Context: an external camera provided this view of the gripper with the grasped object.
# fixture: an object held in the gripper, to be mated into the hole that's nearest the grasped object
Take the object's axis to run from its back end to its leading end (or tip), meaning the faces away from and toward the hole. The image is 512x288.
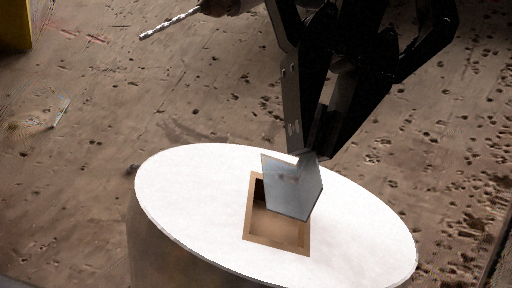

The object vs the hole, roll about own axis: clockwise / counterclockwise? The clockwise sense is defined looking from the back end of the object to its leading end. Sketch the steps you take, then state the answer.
Across its leading end, its midline runs from [263, 181] to [301, 193]
Matched to the hole, that would run from [263, 179] to [301, 194]
So it's rolled about 7° counterclockwise
So: counterclockwise
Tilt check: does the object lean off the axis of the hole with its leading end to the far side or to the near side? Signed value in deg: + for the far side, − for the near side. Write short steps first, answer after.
Leading end at [282, 187]
10 mm back along its center line: [291, 167]
If it were straight, that would be at [289, 166]
The difference has a component of 0.1 px to the near side
At about 0.98 px/mm, that's 0.1 / 0.98 = 0.1 mm
Its back end leans asin(0.1 / 10) = 1° that way, so its leading end points to the far side
So: 1
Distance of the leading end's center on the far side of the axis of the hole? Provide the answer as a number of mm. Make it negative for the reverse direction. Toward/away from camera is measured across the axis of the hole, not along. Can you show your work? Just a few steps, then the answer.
Leading end at [282, 187], hole at [278, 211]
Gap along the axis ≈ 10.6 mm
Pushed straight in, it lands at [275, 209]
Its miss has a component of 0.9 px to the far side
Scale that way ≈ 1.05 px/mm
Offset = 0.9 / 1.05 = 0.9 mm
So: 0.9
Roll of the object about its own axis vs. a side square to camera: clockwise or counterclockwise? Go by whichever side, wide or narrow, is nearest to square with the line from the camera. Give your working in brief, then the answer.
Across its leading end, its midline runs from [263, 181] to [301, 193]
Square to the camera, that would run from [263, 178] to [301, 196]
So it's rolled about 16° counterclockwise
So: counterclockwise
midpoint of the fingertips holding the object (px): [308, 154]
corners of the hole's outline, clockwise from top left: [255, 177], [305, 190], [303, 248], [249, 233]
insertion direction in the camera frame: [-0.26, 0.88, 0.39]
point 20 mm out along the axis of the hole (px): [291, 169]
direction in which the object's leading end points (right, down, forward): [-0.38, 0.83, 0.41]
